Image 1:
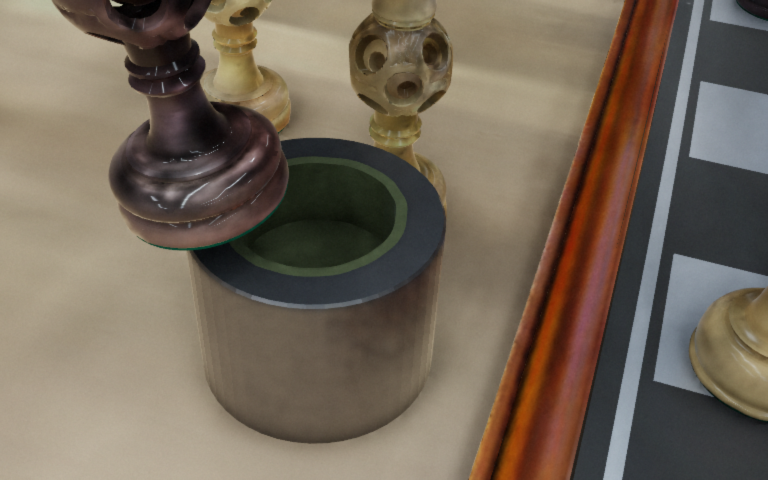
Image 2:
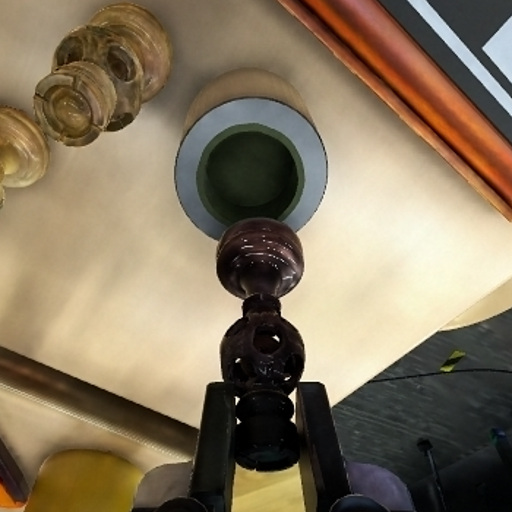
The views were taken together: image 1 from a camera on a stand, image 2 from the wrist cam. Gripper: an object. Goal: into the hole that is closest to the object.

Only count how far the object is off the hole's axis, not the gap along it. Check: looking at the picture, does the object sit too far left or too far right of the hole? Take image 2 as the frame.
Too far right

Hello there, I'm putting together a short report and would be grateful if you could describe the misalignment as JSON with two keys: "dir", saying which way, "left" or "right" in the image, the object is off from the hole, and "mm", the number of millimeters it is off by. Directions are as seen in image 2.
{"dir": "right", "mm": 0.9}

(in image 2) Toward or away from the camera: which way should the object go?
Toward the camera

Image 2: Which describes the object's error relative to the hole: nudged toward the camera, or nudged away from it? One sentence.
It's nudged away from the camera.

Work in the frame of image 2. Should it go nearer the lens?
Yes

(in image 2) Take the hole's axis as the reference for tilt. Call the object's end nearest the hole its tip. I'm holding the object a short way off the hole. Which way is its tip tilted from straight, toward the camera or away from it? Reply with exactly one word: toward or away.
toward

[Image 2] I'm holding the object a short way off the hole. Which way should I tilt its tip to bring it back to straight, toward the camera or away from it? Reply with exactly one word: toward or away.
away

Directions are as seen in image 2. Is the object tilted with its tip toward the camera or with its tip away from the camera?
It's tilted 8° with its tip toward the camera.

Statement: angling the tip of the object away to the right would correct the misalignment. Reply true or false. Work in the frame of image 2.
false

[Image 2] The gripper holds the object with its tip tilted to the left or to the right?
The tip is tilted to the right.

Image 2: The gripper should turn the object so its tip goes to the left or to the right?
So the tip goes to the left.
